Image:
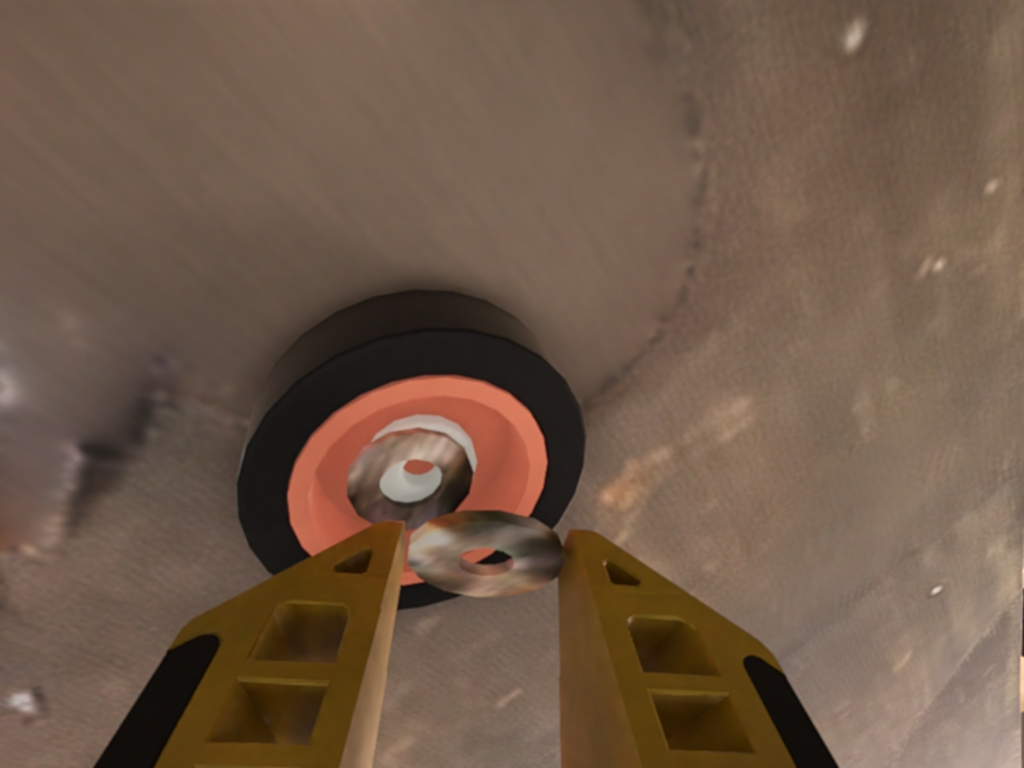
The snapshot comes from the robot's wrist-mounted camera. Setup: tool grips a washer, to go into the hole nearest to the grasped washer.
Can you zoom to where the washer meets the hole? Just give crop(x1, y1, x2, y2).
crop(110, 178, 700, 768)
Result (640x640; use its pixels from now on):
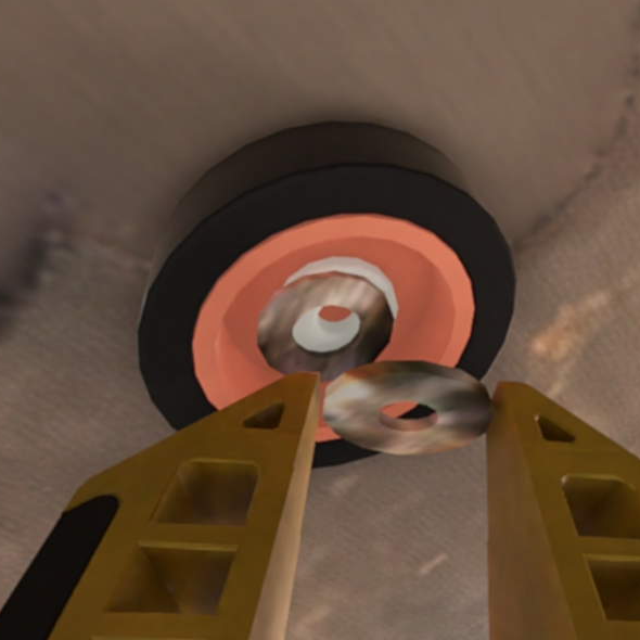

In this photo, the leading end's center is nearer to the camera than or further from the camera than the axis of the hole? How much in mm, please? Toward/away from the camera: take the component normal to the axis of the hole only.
9 mm further

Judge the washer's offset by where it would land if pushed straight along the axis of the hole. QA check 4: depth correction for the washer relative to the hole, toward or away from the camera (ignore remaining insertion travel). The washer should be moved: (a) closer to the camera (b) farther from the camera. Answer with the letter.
a

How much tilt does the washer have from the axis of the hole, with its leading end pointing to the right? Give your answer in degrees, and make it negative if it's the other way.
+16

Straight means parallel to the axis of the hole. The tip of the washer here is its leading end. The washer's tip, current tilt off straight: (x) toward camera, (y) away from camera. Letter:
x

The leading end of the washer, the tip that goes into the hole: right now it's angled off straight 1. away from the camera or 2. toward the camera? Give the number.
2
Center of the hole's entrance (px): (340, 339)
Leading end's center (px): (408, 405)
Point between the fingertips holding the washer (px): (409, 395)
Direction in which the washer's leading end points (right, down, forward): [0.00, -0.71, 0.70]
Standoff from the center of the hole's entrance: 12 mm
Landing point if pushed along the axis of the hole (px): (395, 360)
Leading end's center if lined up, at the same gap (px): (348, 385)
